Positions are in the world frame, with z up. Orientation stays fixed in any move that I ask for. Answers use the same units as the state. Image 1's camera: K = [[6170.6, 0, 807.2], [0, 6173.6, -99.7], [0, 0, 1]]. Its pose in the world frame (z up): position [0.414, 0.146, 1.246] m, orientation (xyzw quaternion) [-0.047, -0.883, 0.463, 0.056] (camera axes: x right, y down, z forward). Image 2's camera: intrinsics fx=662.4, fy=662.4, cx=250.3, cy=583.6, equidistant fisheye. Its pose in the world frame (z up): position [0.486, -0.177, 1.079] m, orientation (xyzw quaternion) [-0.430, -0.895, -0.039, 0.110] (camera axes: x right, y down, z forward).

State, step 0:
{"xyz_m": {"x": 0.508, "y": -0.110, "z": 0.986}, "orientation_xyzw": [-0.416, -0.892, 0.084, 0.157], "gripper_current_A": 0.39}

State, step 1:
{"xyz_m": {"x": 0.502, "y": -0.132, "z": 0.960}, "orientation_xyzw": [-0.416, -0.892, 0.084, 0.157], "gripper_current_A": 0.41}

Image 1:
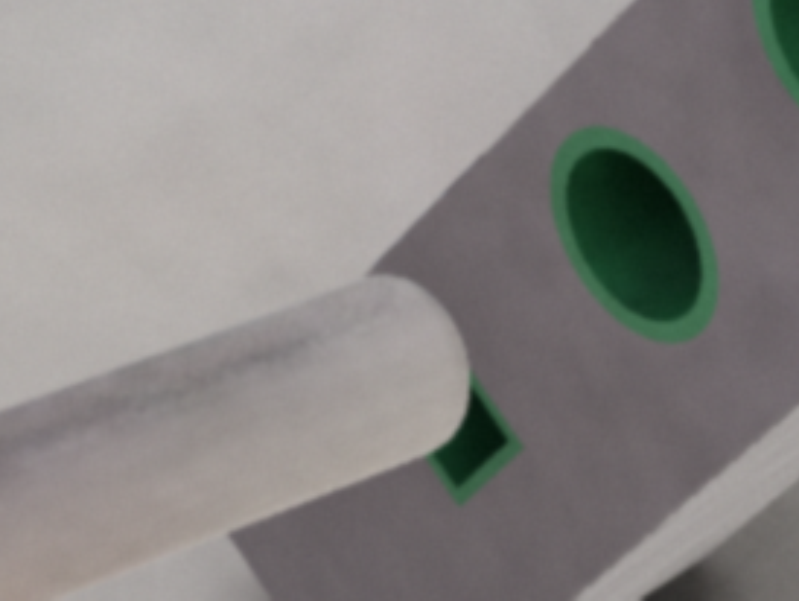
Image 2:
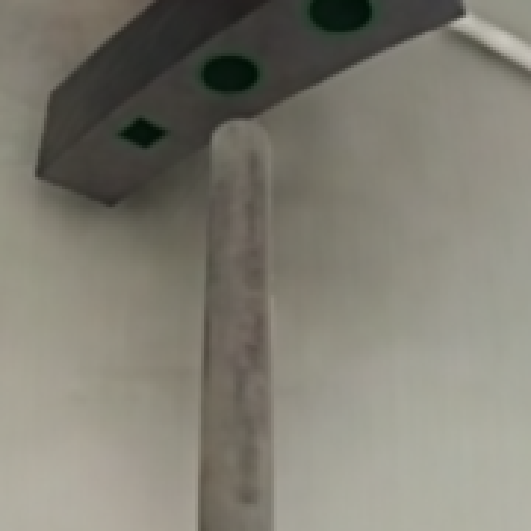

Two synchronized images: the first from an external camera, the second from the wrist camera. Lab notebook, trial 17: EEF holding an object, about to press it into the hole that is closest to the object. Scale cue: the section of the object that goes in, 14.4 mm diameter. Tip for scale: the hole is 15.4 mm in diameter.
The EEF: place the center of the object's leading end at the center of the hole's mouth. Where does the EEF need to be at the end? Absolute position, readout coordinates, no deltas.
{"x": 0.483, "y": -0.150, "z": 0.957}
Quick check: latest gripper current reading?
0.41 A
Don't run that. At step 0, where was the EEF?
{"x": 0.508, "y": -0.110, "z": 0.986}
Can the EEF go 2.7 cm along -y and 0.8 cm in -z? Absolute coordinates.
{"x": 0.502, "y": -0.159, "z": 0.952}
